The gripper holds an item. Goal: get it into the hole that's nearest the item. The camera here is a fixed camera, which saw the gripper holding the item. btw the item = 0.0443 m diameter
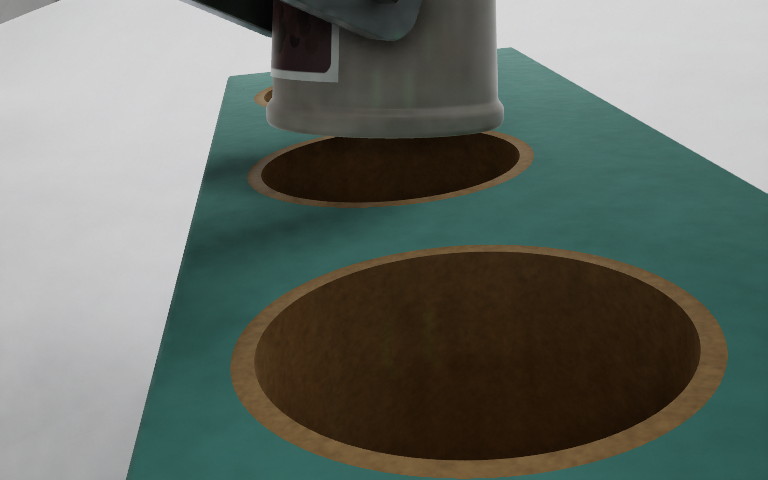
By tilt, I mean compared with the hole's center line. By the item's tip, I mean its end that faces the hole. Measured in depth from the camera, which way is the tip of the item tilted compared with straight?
Toward the camera
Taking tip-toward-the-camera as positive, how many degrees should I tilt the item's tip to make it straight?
-7 degrees
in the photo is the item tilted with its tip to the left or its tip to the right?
left
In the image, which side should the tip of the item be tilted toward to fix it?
Right
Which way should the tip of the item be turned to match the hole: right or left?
Right
